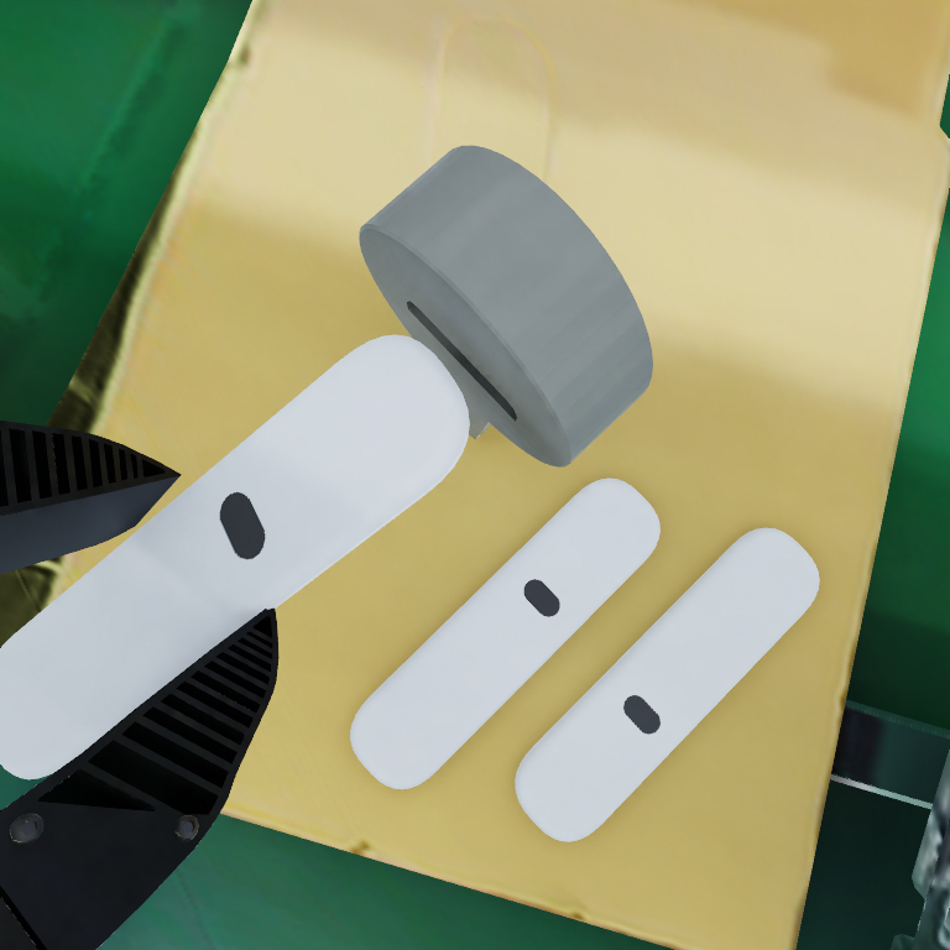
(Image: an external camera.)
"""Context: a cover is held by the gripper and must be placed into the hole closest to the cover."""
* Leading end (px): (445, 369)
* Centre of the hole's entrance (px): (461, 359)
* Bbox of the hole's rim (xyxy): [407, 301, 517, 421]
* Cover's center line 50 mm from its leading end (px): (278, 504)
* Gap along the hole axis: 7.8 mm
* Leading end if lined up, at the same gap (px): (438, 379)
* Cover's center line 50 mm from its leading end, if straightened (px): (270, 528)
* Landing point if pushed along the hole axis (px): (471, 346)

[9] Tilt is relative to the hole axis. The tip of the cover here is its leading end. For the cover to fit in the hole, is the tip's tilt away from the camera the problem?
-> No

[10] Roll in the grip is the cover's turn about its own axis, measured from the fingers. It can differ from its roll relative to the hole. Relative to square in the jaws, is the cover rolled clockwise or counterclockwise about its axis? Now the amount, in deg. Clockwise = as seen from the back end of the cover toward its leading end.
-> Counterclockwise, 18°

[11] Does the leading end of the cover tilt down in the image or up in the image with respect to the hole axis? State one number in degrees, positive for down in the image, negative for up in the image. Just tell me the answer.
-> 3

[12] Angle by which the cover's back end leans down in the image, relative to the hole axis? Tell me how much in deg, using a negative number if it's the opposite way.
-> -3

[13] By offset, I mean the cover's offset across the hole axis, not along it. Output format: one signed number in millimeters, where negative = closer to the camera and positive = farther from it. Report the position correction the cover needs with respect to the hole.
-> 17.2

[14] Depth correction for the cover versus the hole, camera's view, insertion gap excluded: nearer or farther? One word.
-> farther

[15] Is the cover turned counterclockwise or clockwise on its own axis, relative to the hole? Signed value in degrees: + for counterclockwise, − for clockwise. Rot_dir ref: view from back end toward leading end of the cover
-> 15
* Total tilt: 16°
